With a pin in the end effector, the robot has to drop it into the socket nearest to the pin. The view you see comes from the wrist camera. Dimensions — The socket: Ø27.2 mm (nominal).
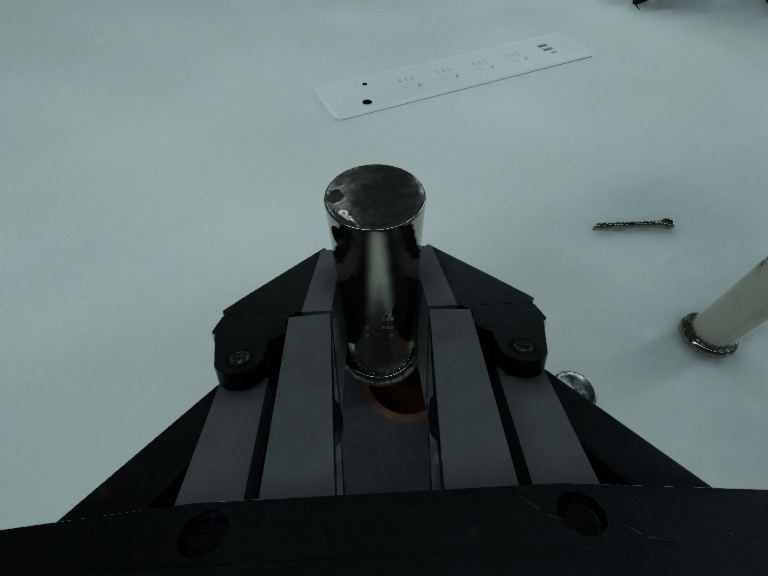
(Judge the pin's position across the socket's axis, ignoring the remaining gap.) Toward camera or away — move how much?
1.9 mm toward the camera.
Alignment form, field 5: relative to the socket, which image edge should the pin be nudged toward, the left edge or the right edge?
Right edge
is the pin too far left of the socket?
yes
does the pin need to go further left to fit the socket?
no
